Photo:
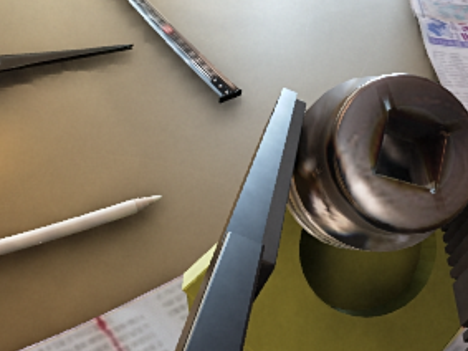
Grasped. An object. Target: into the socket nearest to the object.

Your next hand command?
Tilt the object's back end 2° toward the bottom of the picture, pivoting on its leading end. Shift the object 23 mm toward the bottom of the picture and 12 mm to the far side. Then guide it straight in.
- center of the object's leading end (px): [355, 172]
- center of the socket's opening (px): [371, 248]
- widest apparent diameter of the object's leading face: 153 px
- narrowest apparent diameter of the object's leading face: 146 px
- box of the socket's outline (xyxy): [299, 179, 436, 317]
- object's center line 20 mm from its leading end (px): [381, 162]
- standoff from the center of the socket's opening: 19 mm
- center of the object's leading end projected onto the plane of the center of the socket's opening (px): [336, 176]
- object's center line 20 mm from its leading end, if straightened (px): [381, 166]
